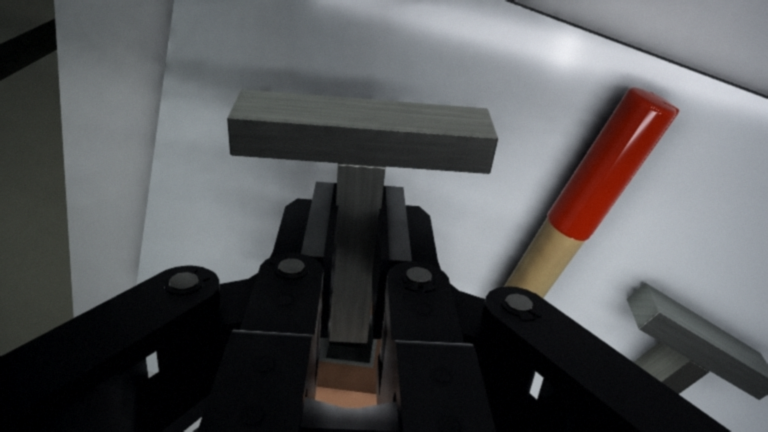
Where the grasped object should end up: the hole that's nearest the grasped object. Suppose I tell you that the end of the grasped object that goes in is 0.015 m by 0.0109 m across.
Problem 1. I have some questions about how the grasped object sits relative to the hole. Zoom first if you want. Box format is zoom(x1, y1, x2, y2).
zoom(160, 142, 450, 432)
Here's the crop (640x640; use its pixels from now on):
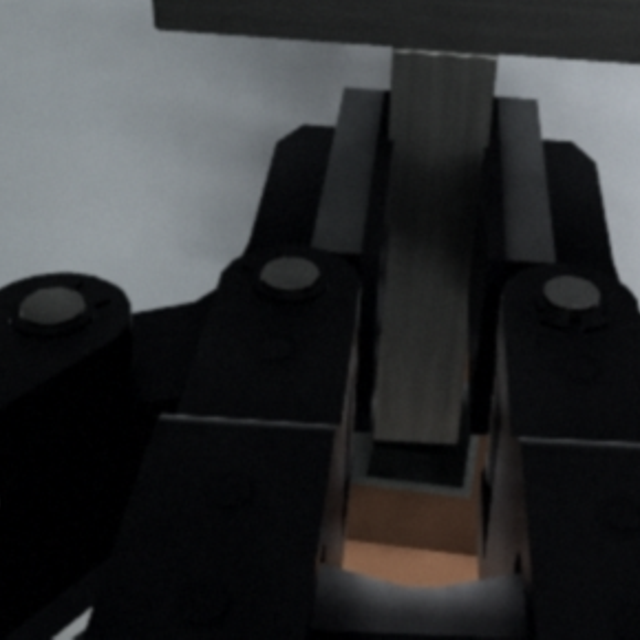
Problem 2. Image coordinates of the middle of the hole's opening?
(417, 430)
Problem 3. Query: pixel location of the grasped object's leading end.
(417, 401)
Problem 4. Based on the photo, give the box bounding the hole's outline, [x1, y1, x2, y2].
[350, 378, 477, 488]
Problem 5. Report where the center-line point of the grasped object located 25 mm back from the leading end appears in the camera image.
(428, 259)
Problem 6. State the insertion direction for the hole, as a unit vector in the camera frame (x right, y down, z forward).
[-0.08, 0.85, 0.53]
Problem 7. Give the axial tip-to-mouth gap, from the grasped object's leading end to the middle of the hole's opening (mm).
5.6
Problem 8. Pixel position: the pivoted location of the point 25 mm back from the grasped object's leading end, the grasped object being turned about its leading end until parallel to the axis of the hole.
(427, 250)
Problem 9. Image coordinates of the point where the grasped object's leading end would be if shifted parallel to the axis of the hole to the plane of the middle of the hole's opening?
(416, 431)
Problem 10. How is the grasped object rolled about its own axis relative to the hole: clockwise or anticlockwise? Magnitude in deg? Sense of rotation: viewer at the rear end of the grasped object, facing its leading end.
6.1 degrees anticlockwise
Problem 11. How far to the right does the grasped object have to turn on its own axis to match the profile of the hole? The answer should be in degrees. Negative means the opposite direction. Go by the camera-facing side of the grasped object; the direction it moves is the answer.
-6.1
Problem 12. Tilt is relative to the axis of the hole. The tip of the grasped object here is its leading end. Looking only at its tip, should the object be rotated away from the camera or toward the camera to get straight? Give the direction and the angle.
Toward the camera, 4.2°
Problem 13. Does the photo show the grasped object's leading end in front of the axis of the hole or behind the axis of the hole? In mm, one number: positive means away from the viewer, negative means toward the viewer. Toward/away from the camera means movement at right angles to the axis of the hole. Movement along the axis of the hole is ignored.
-0.2
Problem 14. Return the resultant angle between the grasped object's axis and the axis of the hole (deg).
4.2
